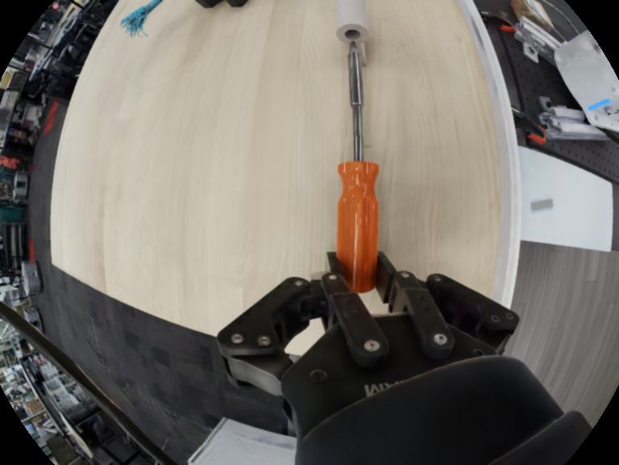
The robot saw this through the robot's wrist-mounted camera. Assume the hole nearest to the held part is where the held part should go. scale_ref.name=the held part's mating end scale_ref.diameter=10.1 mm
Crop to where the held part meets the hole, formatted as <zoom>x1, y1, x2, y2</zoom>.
<zoom>300, 0, 400, 100</zoom>
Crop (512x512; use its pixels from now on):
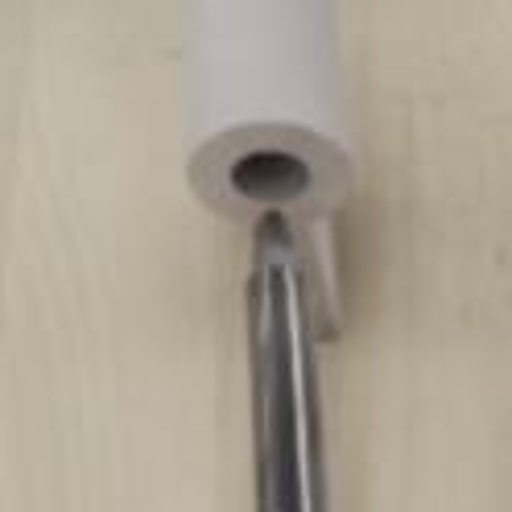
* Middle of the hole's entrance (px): [270, 177]
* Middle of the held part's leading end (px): [271, 213]
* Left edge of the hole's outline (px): [230, 177]
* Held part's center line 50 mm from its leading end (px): [290, 476]
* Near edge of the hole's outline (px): [269, 150]
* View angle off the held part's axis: 50.5°
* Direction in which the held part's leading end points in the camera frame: [0.01, -0.99, -0.11]
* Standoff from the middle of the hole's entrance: 7.0 mm
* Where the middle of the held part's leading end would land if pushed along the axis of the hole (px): [269, 185]
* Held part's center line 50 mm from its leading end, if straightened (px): [280, 463]
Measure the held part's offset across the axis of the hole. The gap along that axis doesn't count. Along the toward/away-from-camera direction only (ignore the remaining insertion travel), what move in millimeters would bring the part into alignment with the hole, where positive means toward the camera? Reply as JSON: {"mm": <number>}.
{"mm": 2.0}
